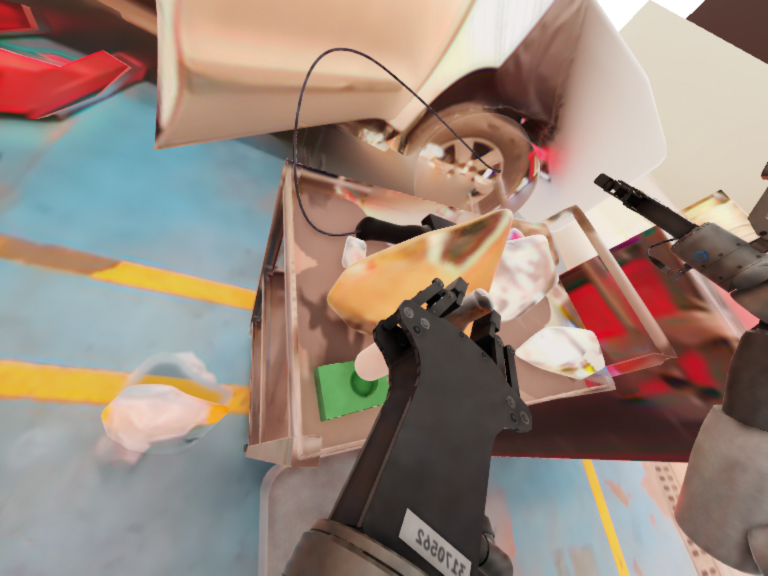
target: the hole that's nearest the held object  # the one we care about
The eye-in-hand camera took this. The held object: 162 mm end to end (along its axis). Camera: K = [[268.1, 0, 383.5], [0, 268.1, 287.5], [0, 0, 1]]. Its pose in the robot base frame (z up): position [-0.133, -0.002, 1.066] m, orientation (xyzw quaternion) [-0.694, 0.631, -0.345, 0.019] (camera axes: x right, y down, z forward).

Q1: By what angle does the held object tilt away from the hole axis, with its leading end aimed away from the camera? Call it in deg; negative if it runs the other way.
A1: -4.6
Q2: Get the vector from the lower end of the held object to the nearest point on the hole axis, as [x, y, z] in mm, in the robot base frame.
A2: [-6.6, -15.4, 0.0]
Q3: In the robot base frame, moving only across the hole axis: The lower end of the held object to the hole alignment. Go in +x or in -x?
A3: -x
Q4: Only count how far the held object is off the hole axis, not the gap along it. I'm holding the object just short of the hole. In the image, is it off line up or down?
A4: up
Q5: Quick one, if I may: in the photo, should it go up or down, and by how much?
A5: Down, 13 mm
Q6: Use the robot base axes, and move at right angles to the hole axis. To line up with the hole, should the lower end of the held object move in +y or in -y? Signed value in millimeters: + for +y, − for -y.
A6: -15
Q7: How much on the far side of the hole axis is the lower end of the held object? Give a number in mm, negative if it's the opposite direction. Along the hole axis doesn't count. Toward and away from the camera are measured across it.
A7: -10
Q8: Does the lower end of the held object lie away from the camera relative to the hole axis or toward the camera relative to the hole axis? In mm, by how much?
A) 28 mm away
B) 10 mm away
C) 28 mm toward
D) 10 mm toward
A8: D
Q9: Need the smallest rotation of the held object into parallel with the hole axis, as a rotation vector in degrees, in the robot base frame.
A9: [-4, -2, 0]
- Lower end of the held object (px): [368, 365]
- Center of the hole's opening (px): [364, 381]
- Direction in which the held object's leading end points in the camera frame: [-0.52, 0.47, 0.71]
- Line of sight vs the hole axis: 25.9°
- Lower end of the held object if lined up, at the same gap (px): [381, 372]
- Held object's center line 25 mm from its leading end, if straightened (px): [378, 359]
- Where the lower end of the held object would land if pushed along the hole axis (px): [352, 374]
